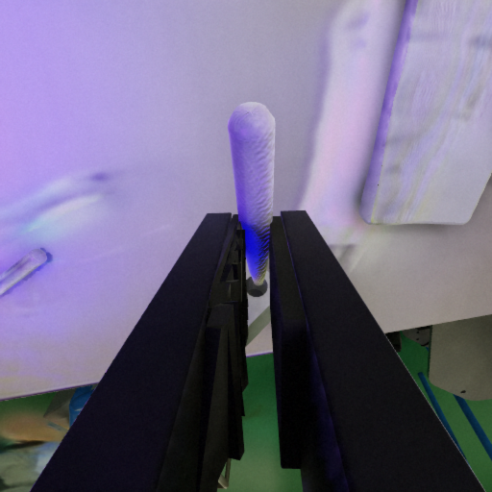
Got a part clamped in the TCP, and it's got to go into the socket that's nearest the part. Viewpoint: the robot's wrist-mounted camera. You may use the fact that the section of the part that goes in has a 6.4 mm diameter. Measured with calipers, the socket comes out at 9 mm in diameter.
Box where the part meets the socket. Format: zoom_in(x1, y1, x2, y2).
zoom_in(180, 240, 300, 360)
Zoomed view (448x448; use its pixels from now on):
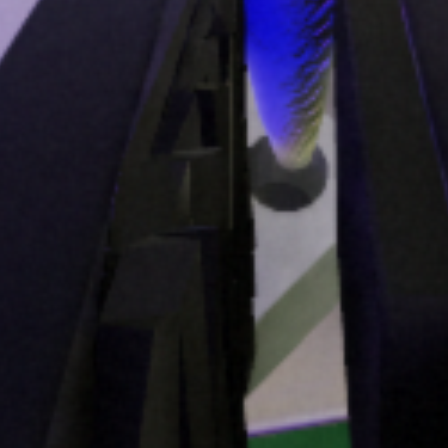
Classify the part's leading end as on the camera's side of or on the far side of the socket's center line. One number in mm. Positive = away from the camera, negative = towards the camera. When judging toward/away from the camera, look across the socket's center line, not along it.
-4.8
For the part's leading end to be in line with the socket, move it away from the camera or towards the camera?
Away
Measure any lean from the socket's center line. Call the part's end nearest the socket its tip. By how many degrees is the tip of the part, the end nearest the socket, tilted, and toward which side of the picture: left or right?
5° to the right
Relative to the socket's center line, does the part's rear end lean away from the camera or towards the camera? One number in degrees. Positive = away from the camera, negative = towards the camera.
4
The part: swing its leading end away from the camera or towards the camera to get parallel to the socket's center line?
Away
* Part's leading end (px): x=293, y=155
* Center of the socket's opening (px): x=285, y=170
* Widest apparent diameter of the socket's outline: 87 px
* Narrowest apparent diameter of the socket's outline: 80 px
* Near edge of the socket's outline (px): x=279, y=212
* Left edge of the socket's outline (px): x=242, y=163
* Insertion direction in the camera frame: [-0.02, 0.47, 0.88]
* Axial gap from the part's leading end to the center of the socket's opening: 16.6 mm
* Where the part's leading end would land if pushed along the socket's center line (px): x=284, y=215
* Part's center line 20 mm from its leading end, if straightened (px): x=309, y=58
